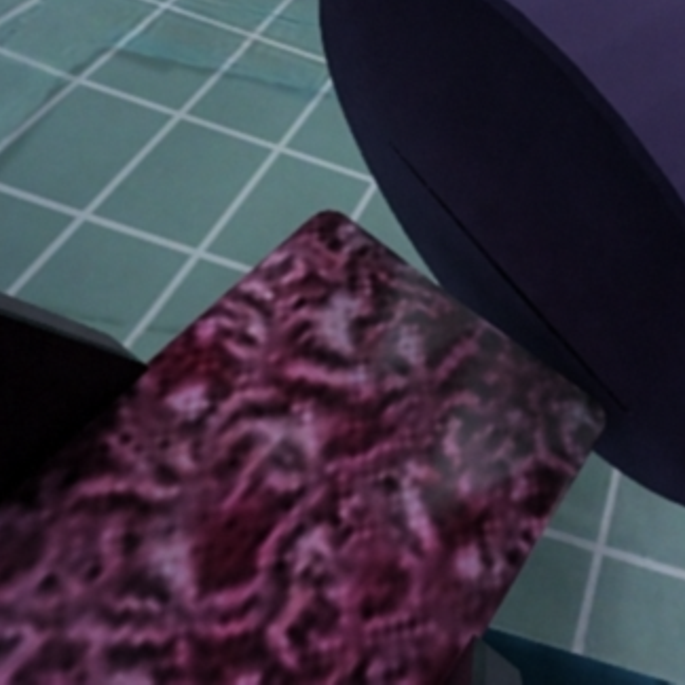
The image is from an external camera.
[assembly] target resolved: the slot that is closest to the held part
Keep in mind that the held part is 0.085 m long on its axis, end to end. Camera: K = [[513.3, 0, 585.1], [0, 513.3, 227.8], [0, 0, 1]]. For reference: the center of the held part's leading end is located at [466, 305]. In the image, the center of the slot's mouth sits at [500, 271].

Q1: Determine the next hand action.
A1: Tilt the held part's rear end 13° toward the top of the picture, pivoting on its leading end. Shift the held part 1 mm toward the top of the picture and 6 mm toward the viewer. Then guide it straight in.
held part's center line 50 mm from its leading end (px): [175, 650]
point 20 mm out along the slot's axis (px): [383, 358]
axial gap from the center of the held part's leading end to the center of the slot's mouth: 6 mm
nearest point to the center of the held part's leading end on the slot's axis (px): [469, 294]
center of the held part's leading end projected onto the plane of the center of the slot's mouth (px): [495, 283]
